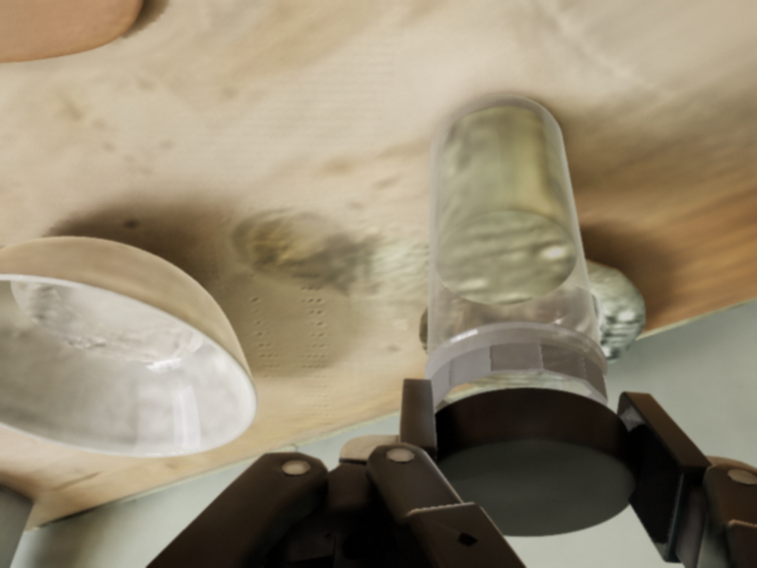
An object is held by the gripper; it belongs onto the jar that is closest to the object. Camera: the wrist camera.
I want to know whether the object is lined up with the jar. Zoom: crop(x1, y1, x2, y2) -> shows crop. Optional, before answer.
crop(360, 270, 650, 560)
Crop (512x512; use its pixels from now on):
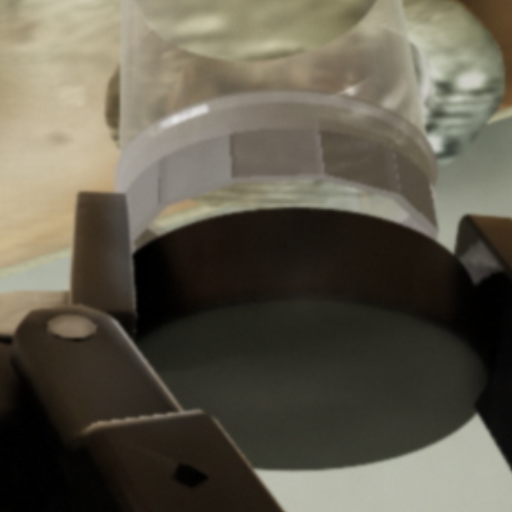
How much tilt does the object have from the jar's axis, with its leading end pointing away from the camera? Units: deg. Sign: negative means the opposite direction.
5
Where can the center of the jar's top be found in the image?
[278, 257]
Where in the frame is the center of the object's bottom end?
[284, 309]
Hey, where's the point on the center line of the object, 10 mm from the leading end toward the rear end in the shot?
[290, 376]
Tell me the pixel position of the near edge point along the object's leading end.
[274, 206]
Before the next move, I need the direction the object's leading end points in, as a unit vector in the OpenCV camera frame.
[0.07, -0.73, 0.68]
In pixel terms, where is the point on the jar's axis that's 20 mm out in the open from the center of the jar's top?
[292, 393]
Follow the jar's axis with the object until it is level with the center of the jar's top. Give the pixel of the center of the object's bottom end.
[279, 259]
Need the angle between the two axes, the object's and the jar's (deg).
5 deg
